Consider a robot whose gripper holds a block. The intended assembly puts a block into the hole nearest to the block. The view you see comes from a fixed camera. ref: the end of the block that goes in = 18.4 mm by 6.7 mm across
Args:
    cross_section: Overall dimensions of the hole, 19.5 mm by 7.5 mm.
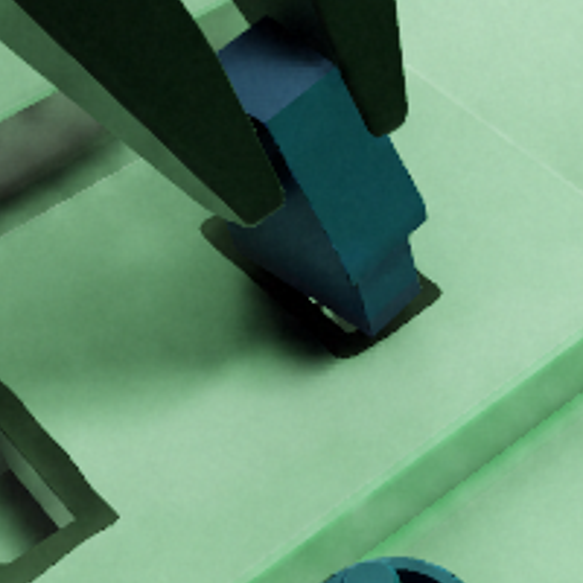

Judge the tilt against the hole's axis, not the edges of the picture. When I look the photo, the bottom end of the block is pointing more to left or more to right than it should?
right
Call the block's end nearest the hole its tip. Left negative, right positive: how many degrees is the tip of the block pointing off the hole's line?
3°
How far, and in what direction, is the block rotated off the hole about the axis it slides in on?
8 degrees counterclockwise
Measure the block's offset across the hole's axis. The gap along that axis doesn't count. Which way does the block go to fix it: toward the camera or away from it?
Away from the camera, 3 mm.
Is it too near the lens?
Yes
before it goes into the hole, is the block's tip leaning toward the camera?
no
